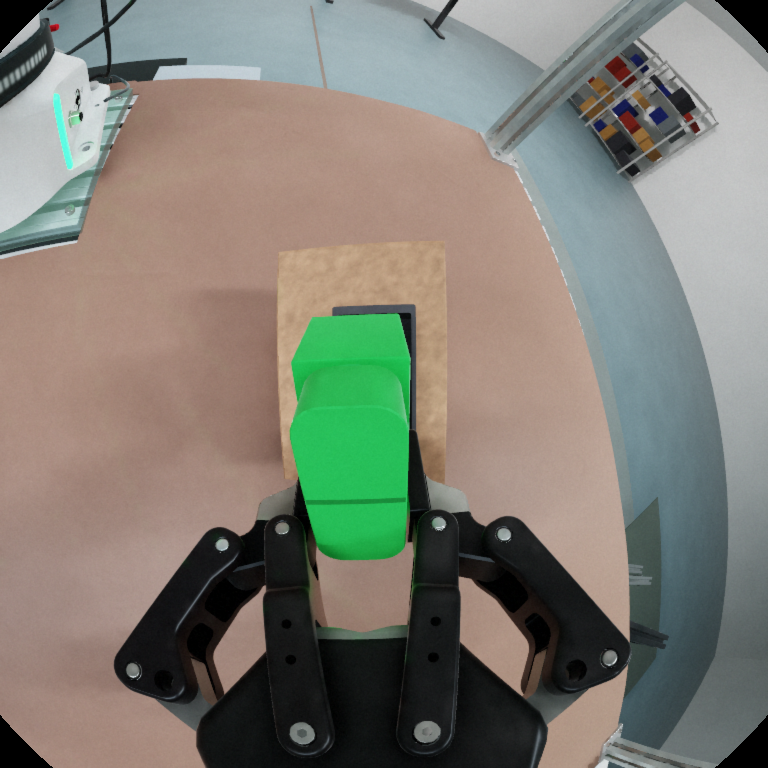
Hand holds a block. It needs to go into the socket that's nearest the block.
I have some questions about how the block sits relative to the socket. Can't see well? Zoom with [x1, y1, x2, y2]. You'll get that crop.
[190, 260, 490, 560]
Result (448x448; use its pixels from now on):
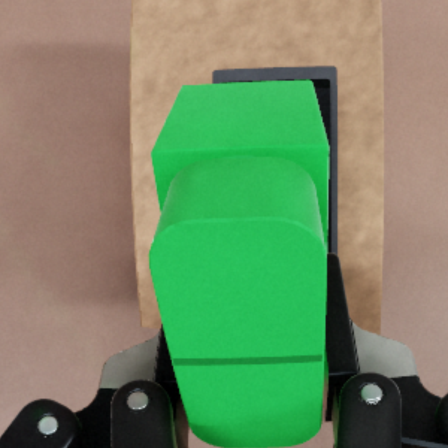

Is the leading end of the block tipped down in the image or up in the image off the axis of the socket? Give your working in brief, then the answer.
Leading end at (253, 197)
50 mm back along its center line: (248, 335)
If it were straight, that would be at (190, 232)
The difference has a component of 108.3 px down in the image
At about 5.43 px/mm, that's 108.3 / 5.43 = 19.9 mm
Its back end leans asin(19.9 / 50) = 23° that way, so its leading end points up in the image
Answer: Up

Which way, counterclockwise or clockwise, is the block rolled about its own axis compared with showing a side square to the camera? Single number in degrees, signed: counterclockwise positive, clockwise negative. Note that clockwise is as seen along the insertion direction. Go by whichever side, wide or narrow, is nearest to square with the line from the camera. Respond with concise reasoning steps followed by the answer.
Across its leading end, its midline runs from (193, 199) to (313, 194)
Square to the camera, that would run from (193, 194) to (312, 199)
So it's rolled about 5° counterclockwise
Answer: 5

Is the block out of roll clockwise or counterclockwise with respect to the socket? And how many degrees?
1° clockwise
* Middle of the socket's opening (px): (274, 185)
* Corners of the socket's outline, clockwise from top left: (218, 82), (330, 78), (330, 288), (223, 284)
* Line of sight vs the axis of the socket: 11°
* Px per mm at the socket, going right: 3.0
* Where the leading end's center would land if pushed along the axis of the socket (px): (274, 185)
